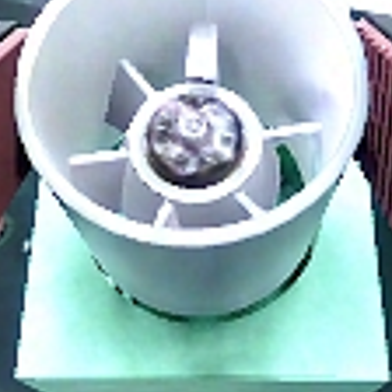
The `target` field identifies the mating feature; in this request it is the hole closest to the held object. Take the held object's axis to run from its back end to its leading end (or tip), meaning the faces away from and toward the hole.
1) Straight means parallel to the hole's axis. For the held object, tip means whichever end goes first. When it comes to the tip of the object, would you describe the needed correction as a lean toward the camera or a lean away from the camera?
Toward
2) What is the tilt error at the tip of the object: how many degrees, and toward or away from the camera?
3° away from the camera
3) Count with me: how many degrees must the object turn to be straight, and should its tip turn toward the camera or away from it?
3 degrees, toward the camera.
